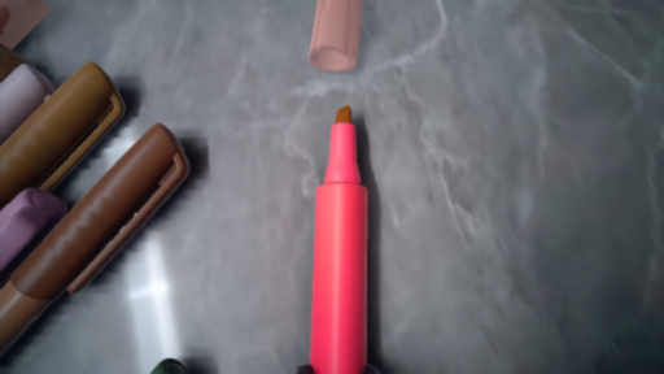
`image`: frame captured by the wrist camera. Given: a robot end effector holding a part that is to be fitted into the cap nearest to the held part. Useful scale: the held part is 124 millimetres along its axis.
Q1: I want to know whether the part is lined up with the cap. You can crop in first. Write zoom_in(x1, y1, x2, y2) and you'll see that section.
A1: zoom_in(200, 0, 410, 210)
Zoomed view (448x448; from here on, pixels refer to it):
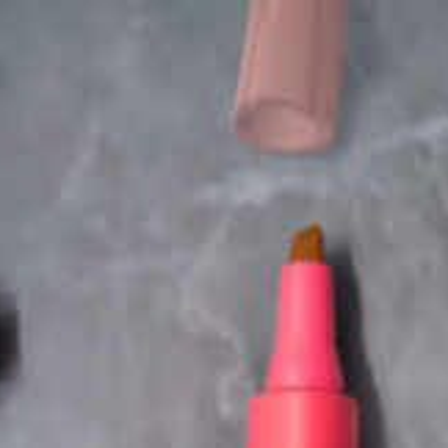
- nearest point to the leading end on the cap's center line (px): (267, 218)
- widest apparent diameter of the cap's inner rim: 70 px
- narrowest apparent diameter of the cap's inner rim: 39 px
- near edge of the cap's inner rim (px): (281, 107)
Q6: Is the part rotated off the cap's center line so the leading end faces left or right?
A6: left
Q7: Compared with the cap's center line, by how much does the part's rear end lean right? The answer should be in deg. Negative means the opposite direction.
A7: 6
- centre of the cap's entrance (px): (279, 128)
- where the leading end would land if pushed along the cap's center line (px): (321, 132)
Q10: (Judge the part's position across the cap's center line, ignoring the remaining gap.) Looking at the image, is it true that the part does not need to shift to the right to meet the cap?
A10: Yes
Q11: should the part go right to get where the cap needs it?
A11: no
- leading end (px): (310, 223)
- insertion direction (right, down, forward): [0.12, -0.97, 0.20]
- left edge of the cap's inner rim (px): (244, 123)
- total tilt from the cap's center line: 6 deg
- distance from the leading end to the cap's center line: 6.4 mm
